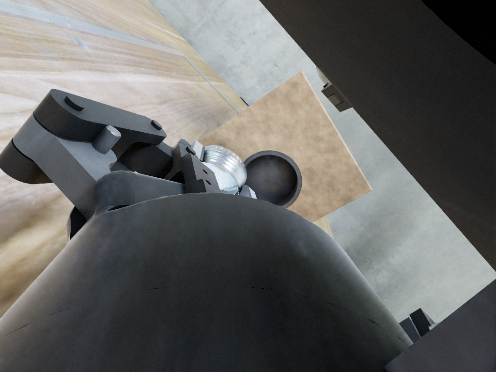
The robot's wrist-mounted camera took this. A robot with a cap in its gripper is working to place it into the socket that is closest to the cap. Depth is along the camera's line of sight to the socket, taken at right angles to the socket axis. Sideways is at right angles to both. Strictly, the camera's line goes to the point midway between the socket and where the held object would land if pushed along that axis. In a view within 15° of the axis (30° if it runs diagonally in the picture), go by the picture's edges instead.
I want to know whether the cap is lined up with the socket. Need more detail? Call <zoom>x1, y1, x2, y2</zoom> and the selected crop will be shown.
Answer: <zoom>100, 30, 340, 270</zoom>
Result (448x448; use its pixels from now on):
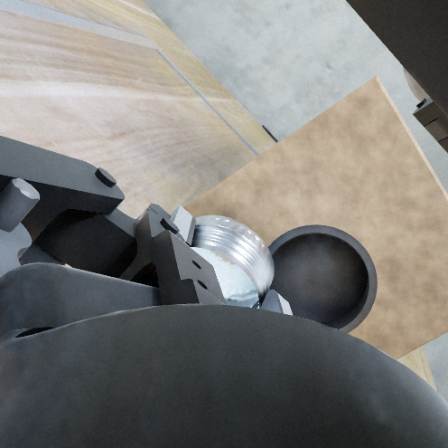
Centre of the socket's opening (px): (315, 284)
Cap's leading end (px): (224, 259)
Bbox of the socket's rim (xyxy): [263, 233, 369, 333]
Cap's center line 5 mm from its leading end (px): (219, 267)
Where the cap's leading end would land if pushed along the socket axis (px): (228, 253)
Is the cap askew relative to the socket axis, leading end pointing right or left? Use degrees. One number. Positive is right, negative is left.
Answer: 1
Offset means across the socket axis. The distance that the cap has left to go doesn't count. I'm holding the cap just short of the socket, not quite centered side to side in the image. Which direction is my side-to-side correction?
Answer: Rightward.
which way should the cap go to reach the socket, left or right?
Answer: right
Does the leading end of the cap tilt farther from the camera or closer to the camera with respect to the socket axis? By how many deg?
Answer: Closer, 24°
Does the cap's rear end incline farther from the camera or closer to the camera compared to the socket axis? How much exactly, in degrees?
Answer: Farther, 24°
